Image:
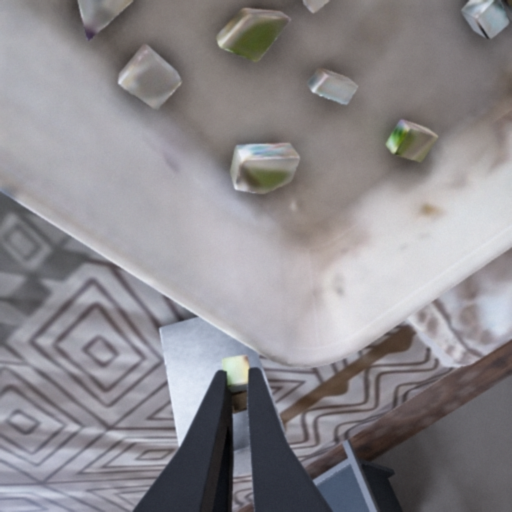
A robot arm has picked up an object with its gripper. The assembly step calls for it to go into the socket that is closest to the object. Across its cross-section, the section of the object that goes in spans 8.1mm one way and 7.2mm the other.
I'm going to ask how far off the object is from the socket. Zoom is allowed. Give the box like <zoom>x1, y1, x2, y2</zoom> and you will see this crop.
<zoom>180, 310, 320, 450</zoom>
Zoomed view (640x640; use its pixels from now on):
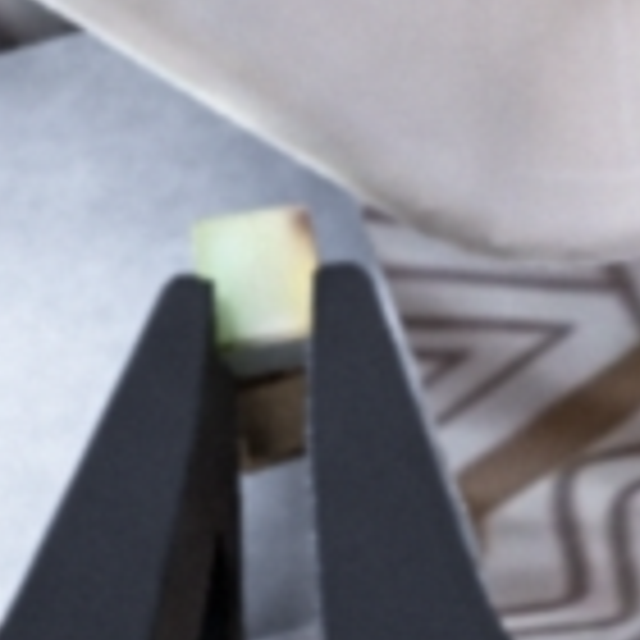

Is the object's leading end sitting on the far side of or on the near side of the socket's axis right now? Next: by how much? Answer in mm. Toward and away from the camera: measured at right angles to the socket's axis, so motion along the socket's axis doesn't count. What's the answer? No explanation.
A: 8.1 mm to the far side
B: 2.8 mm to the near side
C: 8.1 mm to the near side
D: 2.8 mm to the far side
B

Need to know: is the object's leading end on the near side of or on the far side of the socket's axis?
Near side

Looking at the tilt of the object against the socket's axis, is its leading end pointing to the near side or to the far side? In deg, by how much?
Far side, 24°

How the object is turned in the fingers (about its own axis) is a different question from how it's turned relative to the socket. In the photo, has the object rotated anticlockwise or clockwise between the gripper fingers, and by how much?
It has rotated 7° anticlockwise between the fingers.

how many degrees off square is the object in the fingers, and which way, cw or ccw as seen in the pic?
7° ccw

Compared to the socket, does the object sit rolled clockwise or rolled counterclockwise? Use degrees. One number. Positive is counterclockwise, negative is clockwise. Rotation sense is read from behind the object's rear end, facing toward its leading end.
-8

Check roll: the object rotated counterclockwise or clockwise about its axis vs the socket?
Clockwise
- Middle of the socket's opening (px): (294, 380)
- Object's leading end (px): (277, 308)
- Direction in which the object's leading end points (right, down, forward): [0.07, 0.39, 0.92]
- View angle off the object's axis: 10°
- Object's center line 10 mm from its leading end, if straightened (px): (259, 220)
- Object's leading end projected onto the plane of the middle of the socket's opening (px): (298, 416)
